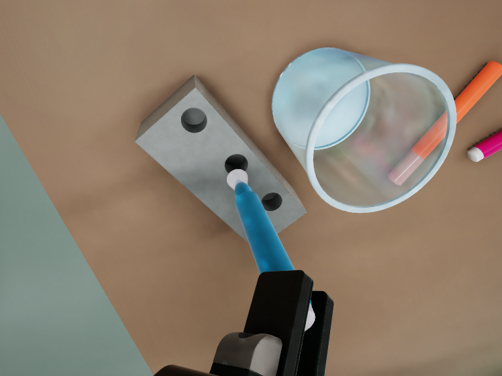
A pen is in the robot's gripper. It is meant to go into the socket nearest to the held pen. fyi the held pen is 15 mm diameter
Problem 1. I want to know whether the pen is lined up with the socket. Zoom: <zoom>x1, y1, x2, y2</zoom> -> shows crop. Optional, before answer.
<zoom>190, 120, 300, 230</zoom>
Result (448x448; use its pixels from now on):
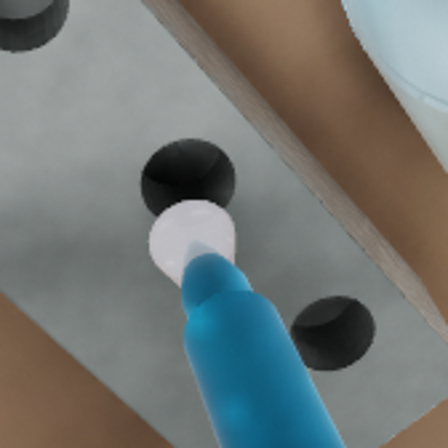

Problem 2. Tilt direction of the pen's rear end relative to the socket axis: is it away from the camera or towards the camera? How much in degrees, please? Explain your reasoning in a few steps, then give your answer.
Leading end at (190, 235)
50 mm back along its center line: (255, 386)
If it were straight, that would be at (239, 400)
The difference has a component of 8.2 px towards the camera
At about 5.82 px/mm, that's 8.2 / 5.82 = 1.4 mm
Its rear end leans asin(1.4 / 50) = 2° that way, so its leading end points away from the camera
So: 2° towards

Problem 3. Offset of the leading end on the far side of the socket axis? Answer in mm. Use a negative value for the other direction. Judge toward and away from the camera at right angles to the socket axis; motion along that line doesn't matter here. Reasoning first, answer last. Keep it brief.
Leading end at (190, 235), socket at (188, 183)
Gap along the axis ≈ 10.8 mm
Pushed straight in, it lands at (182, 207)
Its miss has a component of 21.3 px away from the camera
Scale that way ≈ 5.01 px/mm
Offset = 21.3 / 5.01 = 4.3 mm
So: 4.3
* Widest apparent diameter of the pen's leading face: 81 px
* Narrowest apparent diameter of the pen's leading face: 72 px
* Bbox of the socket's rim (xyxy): [140, 139, 235, 225]
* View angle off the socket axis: 27°
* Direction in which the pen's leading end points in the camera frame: [-0.22, -0.45, 0.87]
